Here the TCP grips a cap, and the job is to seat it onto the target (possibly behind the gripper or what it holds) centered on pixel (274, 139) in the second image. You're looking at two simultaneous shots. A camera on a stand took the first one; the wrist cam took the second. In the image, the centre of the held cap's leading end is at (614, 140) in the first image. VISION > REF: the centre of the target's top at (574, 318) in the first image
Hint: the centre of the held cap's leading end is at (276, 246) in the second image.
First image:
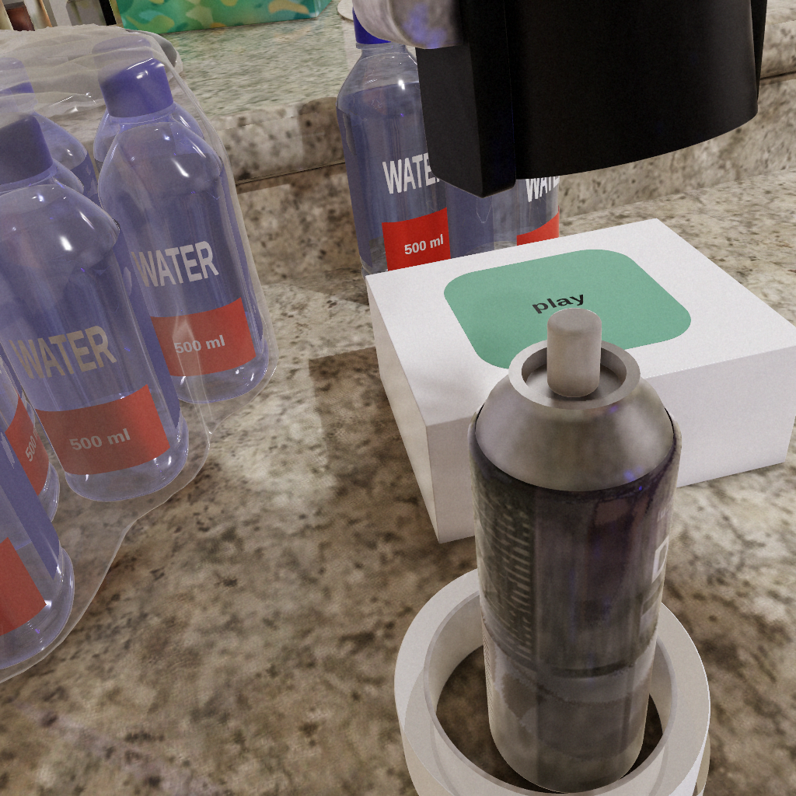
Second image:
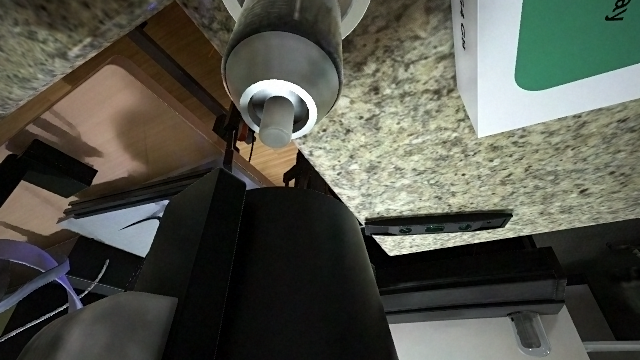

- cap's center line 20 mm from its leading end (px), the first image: (598, 31)
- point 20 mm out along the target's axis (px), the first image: (576, 235)
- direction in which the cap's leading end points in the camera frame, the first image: [0.26, 0.88, 0.40]
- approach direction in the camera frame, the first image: [0.11, 0.80, 0.58]
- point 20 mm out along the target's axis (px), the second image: (267, 184)
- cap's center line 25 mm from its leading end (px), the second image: (279, 335)
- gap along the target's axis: 38.1 mm
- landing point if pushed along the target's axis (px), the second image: (287, 151)
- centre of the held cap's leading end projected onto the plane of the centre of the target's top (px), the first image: (605, 309)

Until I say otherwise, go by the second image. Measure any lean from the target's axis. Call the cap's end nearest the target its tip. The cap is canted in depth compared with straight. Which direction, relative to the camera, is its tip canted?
Away from the camera

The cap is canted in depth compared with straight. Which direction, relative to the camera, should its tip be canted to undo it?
Toward the camera

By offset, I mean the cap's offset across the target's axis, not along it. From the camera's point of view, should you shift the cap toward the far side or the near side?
The near side

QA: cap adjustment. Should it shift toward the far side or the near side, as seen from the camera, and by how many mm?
Near side, 5.8 mm

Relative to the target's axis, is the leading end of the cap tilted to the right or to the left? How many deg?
left, 6.9 degrees

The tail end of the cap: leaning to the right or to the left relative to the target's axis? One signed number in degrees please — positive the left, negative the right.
-6.9
